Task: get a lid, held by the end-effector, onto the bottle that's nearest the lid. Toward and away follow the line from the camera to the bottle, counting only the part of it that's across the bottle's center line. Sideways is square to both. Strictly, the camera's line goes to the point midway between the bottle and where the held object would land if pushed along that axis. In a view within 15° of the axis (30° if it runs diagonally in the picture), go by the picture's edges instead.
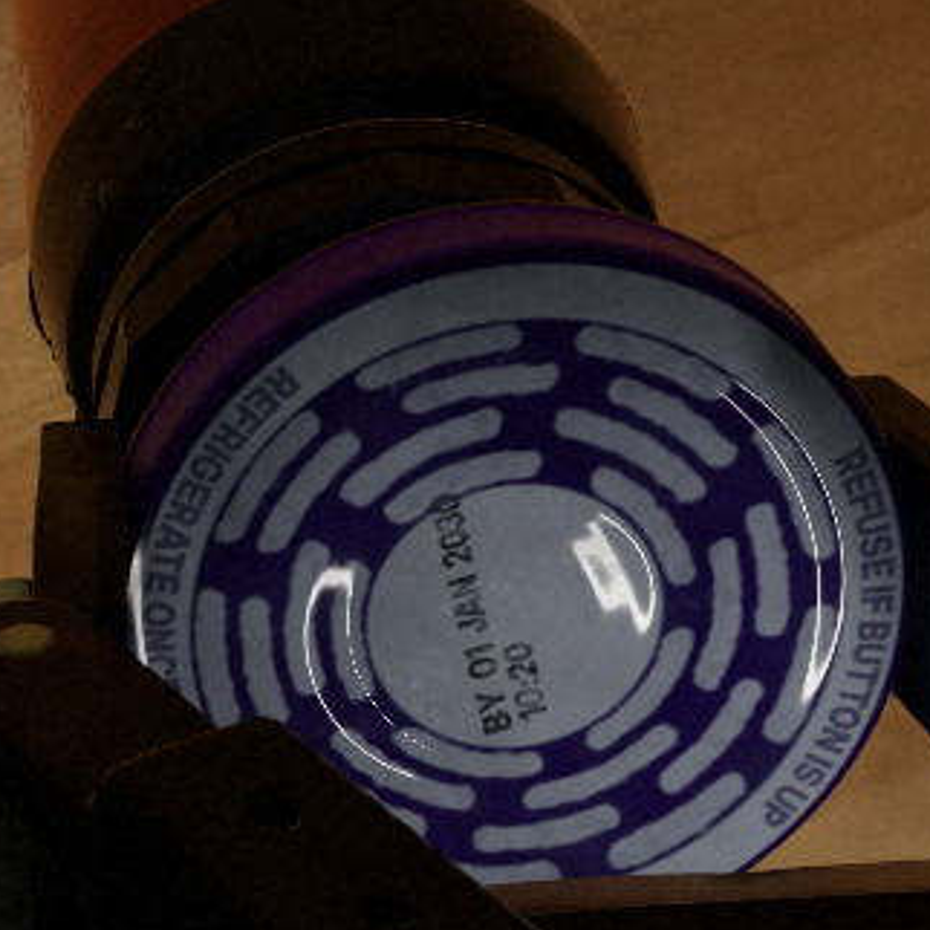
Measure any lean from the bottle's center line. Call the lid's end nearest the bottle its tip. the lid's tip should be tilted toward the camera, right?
yes
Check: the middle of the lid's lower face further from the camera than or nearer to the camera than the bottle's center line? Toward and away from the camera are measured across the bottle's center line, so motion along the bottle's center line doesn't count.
Nearer
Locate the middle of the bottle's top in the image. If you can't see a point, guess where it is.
(404, 447)
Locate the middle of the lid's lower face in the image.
(488, 567)
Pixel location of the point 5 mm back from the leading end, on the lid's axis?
(503, 597)
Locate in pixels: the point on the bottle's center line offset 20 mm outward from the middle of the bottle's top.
(453, 595)
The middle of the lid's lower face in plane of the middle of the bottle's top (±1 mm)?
No
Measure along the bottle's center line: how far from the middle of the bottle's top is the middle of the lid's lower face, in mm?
22.1 mm
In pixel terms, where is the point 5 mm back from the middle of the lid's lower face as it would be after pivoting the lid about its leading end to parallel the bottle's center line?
(504, 610)
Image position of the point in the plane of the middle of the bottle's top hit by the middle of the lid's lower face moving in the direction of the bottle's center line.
(428, 403)
